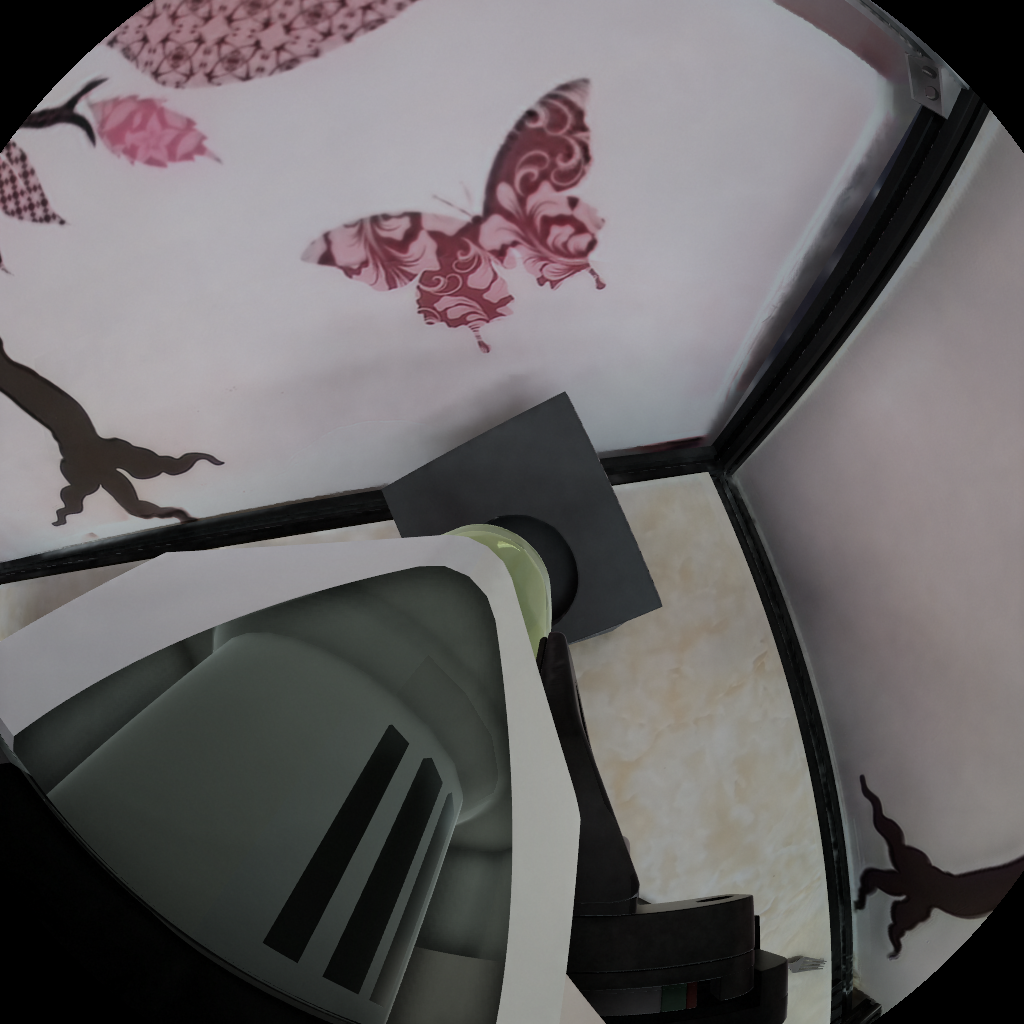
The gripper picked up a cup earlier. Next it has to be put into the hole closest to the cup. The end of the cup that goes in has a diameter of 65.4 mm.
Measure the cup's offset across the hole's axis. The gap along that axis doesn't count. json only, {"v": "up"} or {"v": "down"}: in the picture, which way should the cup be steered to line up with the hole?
{"v": "down"}

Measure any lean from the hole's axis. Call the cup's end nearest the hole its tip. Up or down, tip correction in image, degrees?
Down 12°

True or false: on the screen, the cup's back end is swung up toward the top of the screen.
False

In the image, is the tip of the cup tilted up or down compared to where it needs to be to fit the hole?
up

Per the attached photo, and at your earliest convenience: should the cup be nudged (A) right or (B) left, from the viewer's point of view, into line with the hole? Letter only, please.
A

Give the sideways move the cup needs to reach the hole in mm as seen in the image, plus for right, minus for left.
+7.6 mm
